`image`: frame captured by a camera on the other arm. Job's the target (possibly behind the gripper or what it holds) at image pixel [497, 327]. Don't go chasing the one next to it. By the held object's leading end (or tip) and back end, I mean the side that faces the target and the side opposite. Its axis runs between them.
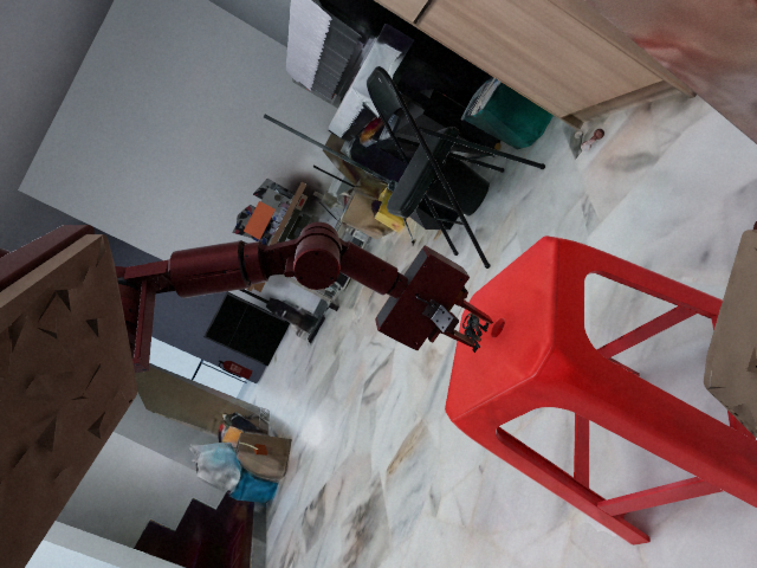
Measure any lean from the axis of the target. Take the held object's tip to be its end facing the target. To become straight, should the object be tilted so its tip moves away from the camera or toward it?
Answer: It should be tilted so its tip moves toward the camera.
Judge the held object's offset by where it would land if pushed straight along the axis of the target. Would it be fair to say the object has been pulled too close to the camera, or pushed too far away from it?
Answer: pulled
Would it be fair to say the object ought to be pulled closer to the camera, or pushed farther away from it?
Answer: pushed
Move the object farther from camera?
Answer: Yes
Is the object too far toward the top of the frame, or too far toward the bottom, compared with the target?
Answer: Too far toward the bottom
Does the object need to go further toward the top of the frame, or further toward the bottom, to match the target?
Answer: Further toward the top
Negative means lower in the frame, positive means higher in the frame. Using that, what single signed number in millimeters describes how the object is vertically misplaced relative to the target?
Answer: -17.0 mm
